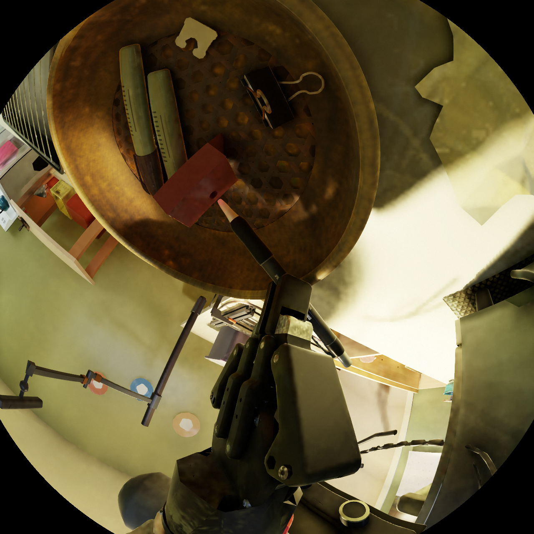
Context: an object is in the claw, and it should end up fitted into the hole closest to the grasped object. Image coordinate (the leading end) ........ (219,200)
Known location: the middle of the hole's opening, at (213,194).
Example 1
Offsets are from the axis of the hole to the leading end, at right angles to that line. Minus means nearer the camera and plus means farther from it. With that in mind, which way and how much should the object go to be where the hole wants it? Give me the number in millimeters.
-2 mm
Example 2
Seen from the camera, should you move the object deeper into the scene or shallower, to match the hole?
Shallower
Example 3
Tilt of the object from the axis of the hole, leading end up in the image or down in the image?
up
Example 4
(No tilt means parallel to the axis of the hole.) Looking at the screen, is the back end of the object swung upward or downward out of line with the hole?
downward
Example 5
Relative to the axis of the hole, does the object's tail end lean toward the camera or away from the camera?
away
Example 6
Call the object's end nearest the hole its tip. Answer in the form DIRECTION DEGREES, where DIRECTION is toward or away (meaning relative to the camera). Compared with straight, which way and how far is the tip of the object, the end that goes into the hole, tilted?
toward 10
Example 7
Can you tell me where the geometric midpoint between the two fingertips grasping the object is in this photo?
(292,283)
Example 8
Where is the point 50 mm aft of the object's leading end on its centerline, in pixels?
(267,260)
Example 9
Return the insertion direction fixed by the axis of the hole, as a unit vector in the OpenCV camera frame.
[-0.70, -0.70, 0.15]
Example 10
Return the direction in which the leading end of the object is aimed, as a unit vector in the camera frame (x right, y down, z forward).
[-0.62, -0.78, -0.04]
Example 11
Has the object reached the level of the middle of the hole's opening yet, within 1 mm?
no
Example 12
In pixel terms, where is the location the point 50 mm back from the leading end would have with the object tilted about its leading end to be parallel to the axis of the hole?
(273,252)
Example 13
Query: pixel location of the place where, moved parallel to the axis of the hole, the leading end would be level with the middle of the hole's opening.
(214,196)
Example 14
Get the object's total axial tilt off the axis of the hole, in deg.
13 degrees
